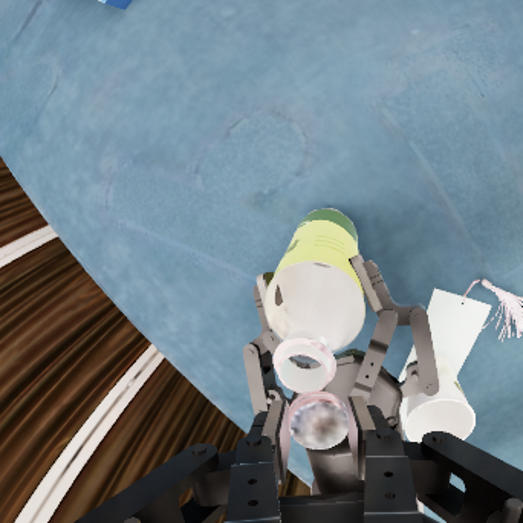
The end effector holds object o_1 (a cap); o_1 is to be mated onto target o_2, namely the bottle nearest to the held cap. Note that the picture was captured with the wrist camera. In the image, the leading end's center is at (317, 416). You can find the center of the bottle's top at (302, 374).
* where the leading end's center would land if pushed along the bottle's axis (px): (321, 401)
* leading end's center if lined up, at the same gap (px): (298, 389)
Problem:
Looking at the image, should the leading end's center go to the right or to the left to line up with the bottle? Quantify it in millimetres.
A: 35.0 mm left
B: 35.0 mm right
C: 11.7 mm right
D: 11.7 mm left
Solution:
D
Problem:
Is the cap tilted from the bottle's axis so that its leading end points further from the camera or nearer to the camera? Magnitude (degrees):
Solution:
further, 13°
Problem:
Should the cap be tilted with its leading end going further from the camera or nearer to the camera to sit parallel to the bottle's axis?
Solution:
nearer
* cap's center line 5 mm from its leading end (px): (318, 422)
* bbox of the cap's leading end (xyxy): [287, 390, 347, 440]
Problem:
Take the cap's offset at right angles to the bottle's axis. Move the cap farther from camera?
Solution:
No
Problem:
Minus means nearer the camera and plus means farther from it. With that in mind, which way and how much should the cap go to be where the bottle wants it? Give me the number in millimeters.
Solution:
-14.3 mm
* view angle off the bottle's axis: 40°
